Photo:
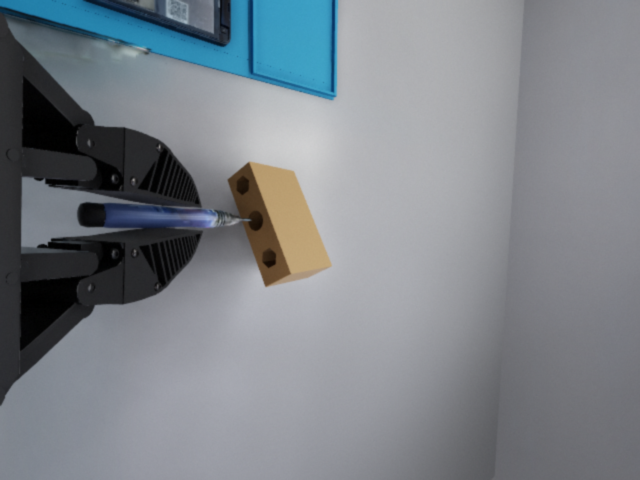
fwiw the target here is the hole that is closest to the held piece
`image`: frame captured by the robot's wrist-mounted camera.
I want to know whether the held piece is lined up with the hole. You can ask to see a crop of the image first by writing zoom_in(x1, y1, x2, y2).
zoom_in(210, 150, 310, 250)
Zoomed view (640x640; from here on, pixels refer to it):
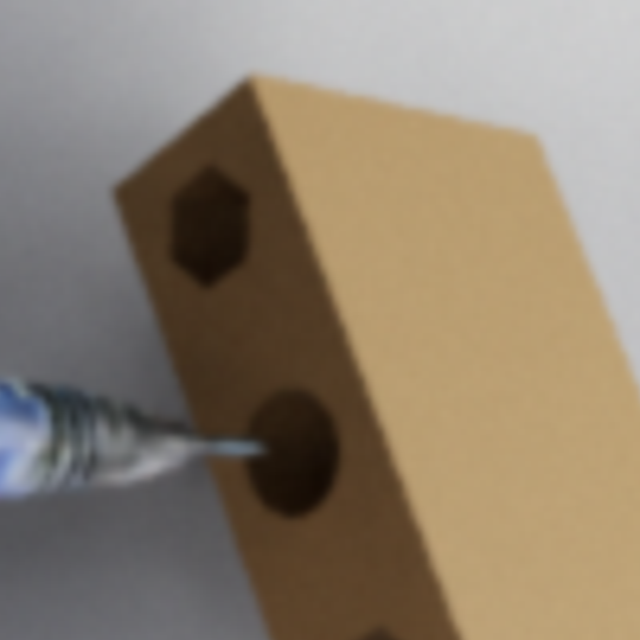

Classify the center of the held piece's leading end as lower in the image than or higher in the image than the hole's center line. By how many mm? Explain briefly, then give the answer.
Leading end at (265, 447), hole at (291, 453)
Gap along the axis ≈ 1.9 mm
Pushed straight in, it lands at (278, 447)
Its miss has a component of 5.7 px toward the top of the picture
Scale that way ≈ 9.57 px/mm
Offset = 5.7 / 9.57 = 0.6 mm
Answer: 0.6 mm higher

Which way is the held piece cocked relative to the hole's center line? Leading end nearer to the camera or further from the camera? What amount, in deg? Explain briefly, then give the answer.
If it were straight, the held piece would be seen about 45° from end-on
It's seen about 52° from end-on
Its rear end leans 52 - 45 = 7° further from the camera, so its leading end points nearer to the camera
Answer: 7° nearer

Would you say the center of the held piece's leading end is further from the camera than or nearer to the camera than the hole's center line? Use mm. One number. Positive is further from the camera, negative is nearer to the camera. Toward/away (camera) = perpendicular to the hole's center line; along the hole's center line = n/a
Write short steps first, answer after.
Leading end at (265, 447), hole at (291, 453)
Gap along the axis ≈ 1.9 mm
Pushed straight in, it lands at (278, 447)
Its miss has a component of 12.9 px further from the camera
Scale that way ≈ 6.94 px/mm
Offset = 12.9 / 6.94 = 1.9 mm
Answer: +1.9

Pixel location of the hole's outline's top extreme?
(291, 388)

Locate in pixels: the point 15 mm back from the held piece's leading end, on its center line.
(142, 443)

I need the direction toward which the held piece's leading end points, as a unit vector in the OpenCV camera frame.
[0.65, -0.02, 0.76]

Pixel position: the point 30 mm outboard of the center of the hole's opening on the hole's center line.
(61, 449)

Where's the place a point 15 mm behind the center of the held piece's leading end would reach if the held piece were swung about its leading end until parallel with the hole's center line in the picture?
(155, 445)
